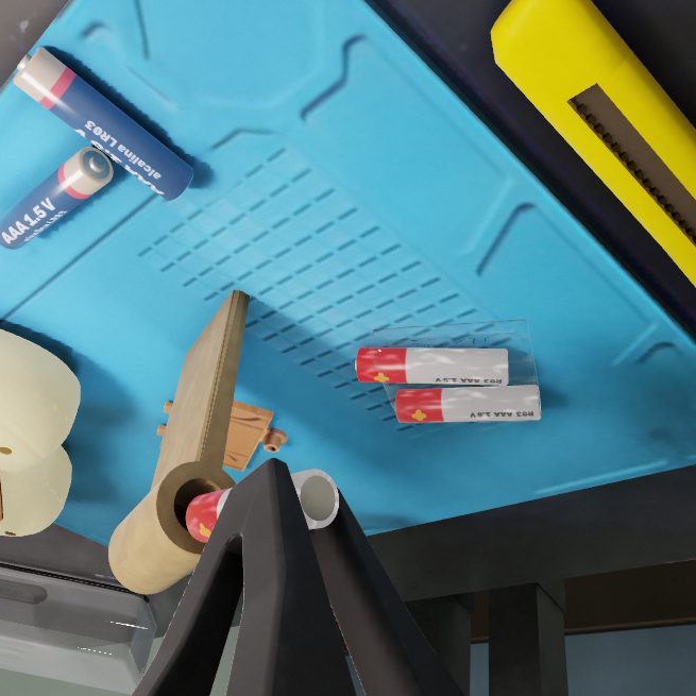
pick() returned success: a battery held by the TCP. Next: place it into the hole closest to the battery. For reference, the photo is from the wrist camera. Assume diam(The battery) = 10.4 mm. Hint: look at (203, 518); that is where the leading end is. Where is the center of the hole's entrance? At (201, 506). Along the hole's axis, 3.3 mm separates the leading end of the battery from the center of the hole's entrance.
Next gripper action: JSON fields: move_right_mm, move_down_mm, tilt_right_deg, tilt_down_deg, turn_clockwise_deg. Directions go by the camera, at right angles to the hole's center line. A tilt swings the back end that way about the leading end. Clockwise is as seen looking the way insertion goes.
{"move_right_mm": 0.4, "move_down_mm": -3.8, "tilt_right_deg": -9, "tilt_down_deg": -9, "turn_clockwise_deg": 0}
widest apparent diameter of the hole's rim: 58 px
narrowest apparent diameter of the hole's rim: 53 px
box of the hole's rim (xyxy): [173, 478, 227, 535]
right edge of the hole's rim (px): (227, 510)
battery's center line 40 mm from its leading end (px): (305, 500)
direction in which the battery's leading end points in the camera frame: [-0.57, 0.34, 0.75]
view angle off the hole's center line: 26°
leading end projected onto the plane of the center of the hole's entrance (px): (198, 522)
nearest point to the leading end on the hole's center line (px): (206, 502)
